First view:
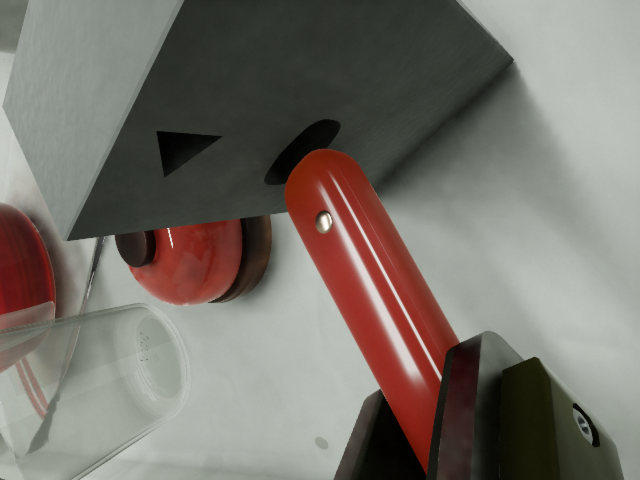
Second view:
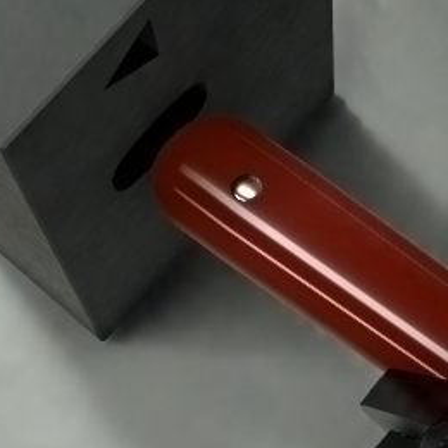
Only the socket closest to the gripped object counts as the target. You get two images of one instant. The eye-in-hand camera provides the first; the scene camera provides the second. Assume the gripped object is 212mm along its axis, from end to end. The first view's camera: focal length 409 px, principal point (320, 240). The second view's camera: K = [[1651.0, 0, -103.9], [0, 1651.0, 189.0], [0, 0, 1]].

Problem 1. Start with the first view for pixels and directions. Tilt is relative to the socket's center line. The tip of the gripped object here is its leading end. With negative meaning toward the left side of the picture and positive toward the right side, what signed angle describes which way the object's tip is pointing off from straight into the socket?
+5°

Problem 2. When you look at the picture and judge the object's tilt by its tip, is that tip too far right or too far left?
The tip is too far right.

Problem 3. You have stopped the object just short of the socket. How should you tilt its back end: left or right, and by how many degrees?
Right, 5°

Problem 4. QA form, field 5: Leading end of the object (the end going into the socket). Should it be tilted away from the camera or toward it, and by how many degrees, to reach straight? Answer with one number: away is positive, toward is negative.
-8°

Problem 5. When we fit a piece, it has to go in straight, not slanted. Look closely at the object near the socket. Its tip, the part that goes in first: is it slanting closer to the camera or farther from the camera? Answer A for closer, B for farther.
B

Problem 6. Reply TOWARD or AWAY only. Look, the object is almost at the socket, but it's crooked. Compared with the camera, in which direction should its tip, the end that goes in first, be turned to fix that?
TOWARD
